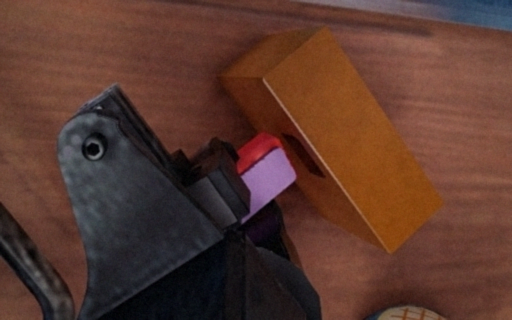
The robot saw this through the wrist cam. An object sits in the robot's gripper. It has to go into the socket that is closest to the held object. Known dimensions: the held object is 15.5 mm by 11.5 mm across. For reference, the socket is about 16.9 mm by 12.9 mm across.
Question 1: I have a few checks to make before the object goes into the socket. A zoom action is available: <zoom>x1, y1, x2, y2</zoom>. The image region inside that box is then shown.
<zoom>220, 50, 360, 190</zoom>
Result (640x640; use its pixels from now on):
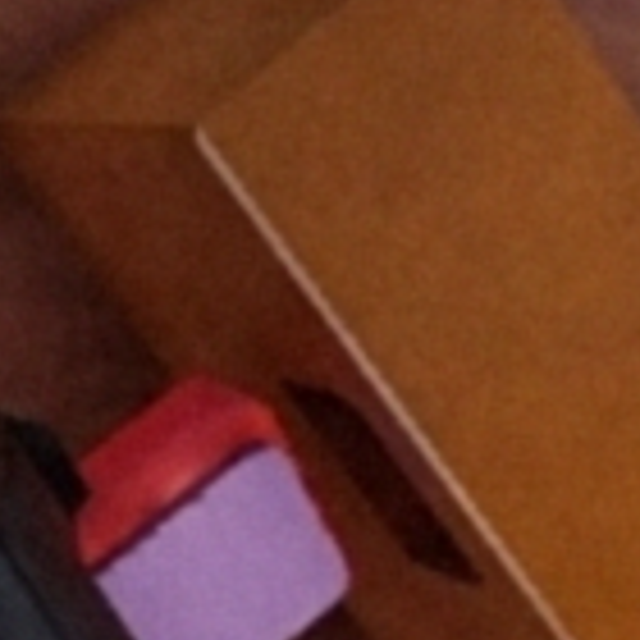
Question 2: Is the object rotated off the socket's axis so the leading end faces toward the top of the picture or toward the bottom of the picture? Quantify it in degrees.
down, 2°
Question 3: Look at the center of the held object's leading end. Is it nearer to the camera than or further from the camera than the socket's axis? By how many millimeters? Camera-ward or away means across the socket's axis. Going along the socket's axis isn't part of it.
further, 5.2 mm
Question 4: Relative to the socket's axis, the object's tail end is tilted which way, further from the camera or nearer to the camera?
nearer
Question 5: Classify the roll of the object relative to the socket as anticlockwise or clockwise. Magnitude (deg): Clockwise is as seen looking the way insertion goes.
clockwise, 14°
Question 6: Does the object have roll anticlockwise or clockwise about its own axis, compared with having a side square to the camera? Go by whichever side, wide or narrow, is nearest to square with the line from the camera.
clockwise
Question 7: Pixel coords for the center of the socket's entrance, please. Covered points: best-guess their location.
[382, 483]
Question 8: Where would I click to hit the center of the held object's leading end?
[286, 478]
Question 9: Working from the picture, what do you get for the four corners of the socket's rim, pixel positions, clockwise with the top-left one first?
[275, 376], [348, 395], [493, 593], [413, 562]
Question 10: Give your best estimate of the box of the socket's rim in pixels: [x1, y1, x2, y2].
[275, 376, 493, 593]
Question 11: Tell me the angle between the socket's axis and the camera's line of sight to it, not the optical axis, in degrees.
77°
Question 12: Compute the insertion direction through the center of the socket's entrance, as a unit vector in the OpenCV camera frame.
[0.75, -0.65, 0.16]
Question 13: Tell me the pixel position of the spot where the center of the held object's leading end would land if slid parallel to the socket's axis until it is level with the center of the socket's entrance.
[325, 443]
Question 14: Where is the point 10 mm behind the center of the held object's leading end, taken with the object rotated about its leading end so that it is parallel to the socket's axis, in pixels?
[176, 573]
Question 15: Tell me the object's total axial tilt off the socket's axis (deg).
5°
